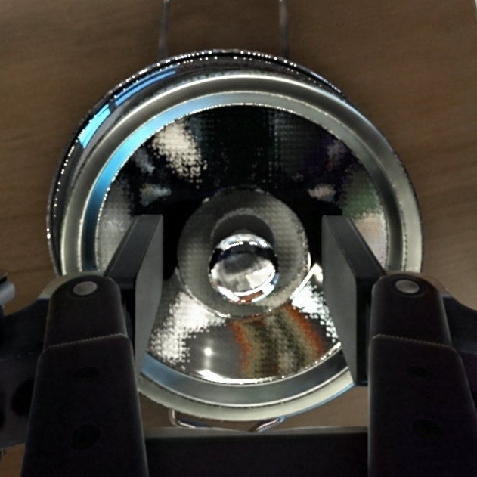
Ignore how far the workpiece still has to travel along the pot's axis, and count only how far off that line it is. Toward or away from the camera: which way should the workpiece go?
Toward the camera
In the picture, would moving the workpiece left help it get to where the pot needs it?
Yes
